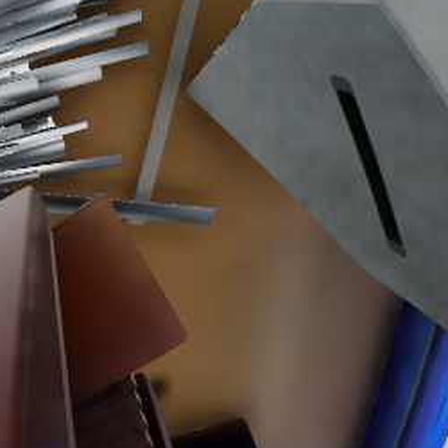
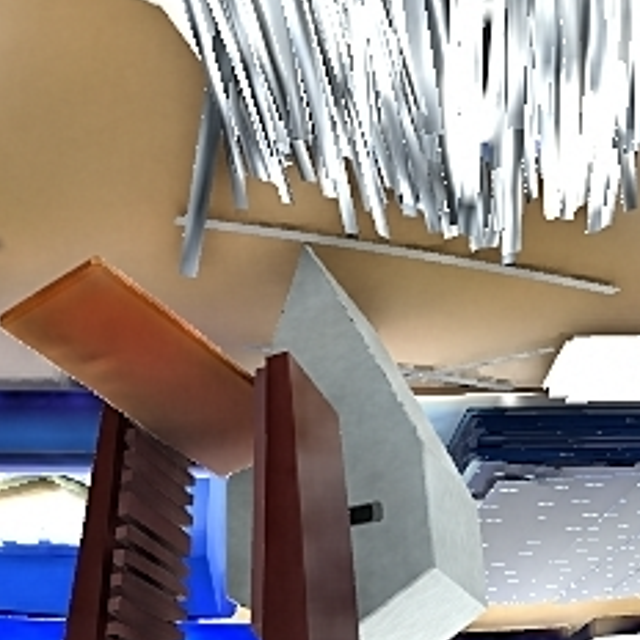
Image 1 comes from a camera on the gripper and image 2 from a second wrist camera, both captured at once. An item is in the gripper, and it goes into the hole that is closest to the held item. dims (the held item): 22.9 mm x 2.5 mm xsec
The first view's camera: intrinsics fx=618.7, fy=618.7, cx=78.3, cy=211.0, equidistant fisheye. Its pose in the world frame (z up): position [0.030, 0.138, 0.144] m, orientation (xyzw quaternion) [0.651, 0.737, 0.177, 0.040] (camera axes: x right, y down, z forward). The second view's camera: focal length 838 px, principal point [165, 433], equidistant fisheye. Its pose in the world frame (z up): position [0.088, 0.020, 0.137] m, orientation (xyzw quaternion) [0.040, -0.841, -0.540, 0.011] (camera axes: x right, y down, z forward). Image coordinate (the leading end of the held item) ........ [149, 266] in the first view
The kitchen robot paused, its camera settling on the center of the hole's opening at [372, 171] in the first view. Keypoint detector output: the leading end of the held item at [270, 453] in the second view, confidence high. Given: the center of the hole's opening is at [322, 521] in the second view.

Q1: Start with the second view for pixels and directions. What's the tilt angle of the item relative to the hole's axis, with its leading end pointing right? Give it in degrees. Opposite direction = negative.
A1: 0
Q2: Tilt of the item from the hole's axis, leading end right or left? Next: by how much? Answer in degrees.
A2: 0°
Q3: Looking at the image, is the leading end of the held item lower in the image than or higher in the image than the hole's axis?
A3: higher
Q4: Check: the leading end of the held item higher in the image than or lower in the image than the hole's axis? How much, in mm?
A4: higher, 3.8 mm
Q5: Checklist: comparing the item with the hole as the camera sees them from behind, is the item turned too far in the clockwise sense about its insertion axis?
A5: No
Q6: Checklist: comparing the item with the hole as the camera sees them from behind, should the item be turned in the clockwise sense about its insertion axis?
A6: Yes
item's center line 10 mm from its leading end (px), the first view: [82, 307]
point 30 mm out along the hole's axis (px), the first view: [185, 292]
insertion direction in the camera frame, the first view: [0.86, -0.51, -0.02]
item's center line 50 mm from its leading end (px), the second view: [111, 338]
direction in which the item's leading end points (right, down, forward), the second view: [0.56, 0.35, 0.75]
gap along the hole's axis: 32.2 mm
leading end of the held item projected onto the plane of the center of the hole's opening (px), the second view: [336, 502]
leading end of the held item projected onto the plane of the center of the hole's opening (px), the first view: [348, 141]
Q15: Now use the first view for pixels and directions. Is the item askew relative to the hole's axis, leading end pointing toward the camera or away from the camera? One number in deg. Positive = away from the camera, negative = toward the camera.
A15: 0
